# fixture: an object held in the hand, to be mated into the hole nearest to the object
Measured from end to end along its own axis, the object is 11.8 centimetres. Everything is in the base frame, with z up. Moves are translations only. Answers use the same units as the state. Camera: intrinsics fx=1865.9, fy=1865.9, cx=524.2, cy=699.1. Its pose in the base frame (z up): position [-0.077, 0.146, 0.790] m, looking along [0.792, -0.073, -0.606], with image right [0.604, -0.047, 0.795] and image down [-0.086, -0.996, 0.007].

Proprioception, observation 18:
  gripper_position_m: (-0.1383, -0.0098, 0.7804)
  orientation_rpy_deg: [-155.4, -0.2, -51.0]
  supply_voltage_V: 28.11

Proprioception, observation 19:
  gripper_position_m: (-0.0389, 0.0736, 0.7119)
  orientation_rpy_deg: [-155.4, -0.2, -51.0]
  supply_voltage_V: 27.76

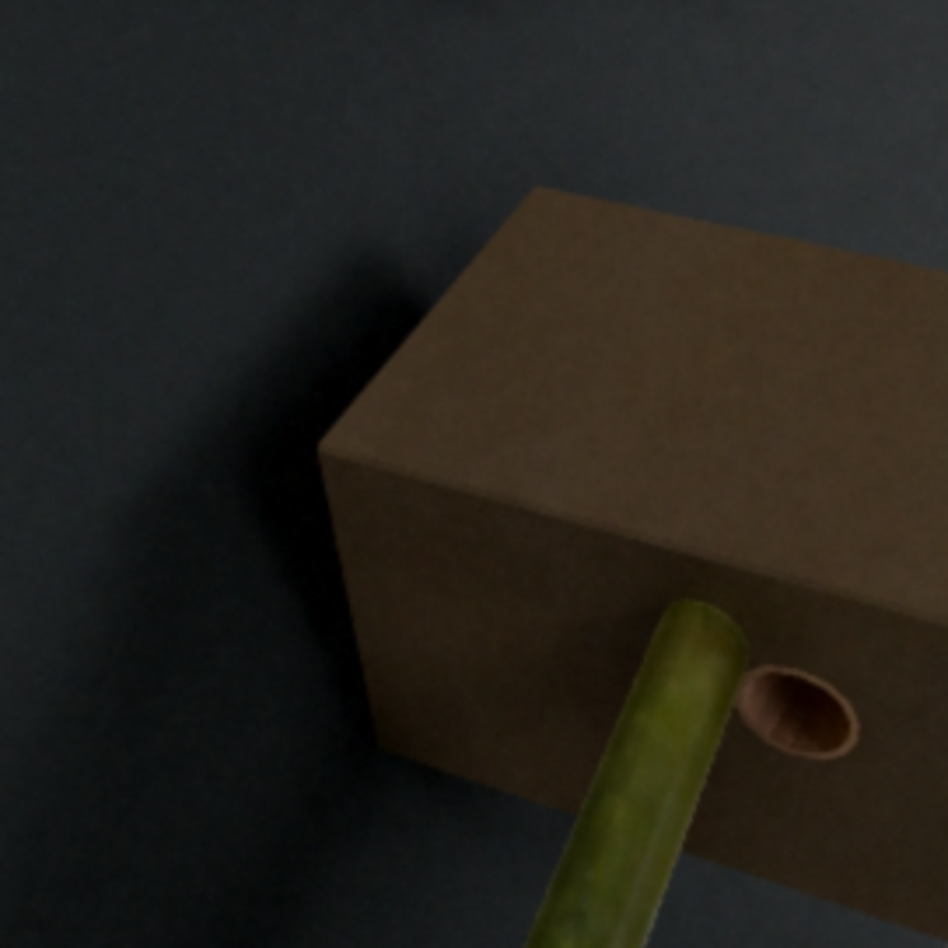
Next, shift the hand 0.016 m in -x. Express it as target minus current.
(-0.0160, 0.0000, 0.0000)
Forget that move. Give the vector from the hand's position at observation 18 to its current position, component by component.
(0.0994, 0.0834, -0.0685)
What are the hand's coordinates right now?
(-0.0389, 0.0736, 0.7119)
